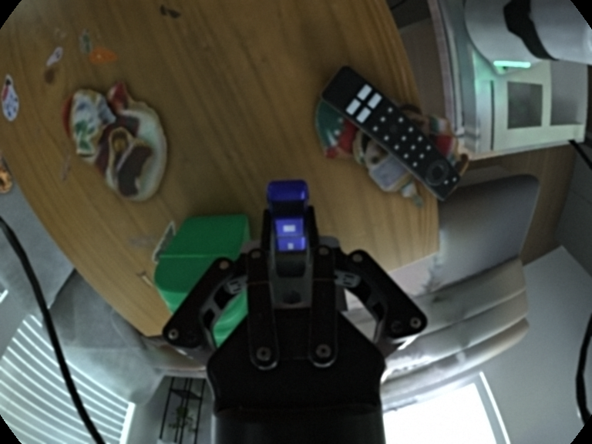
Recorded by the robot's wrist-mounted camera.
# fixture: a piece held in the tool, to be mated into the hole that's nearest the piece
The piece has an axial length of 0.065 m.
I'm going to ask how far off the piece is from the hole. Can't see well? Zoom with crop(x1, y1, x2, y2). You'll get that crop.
crop(190, 160, 360, 330)
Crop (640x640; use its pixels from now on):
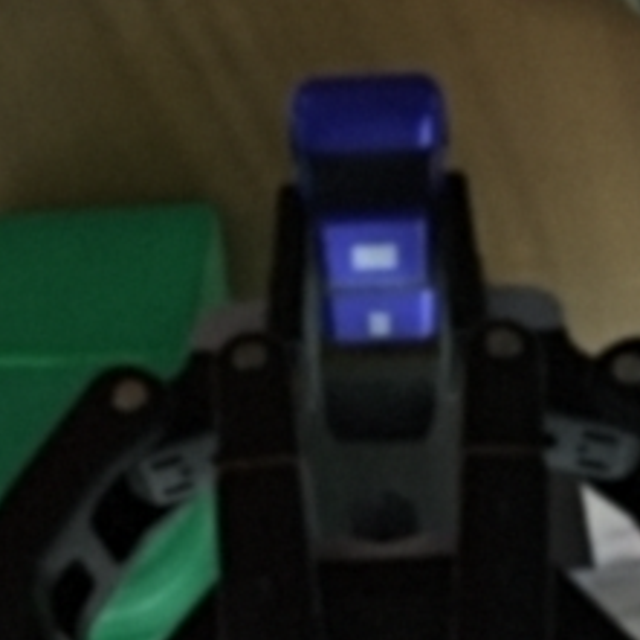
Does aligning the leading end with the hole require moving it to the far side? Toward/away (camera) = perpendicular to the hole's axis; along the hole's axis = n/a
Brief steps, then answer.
Leading end at [380, 330], hole at [379, 410]
Gap along the axis ≈ 34.8 mm
Pushed straight in, it lands at [382, 419]
Its miss has a component of 9.5 px to the near side
Scale that way ≈ 3.42 px/mm
Offset = 9.5 / 3.42 = 2.8 mm
=> yes
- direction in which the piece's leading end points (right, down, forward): [0.02, 0.70, 0.71]
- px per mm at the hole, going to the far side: 3.4
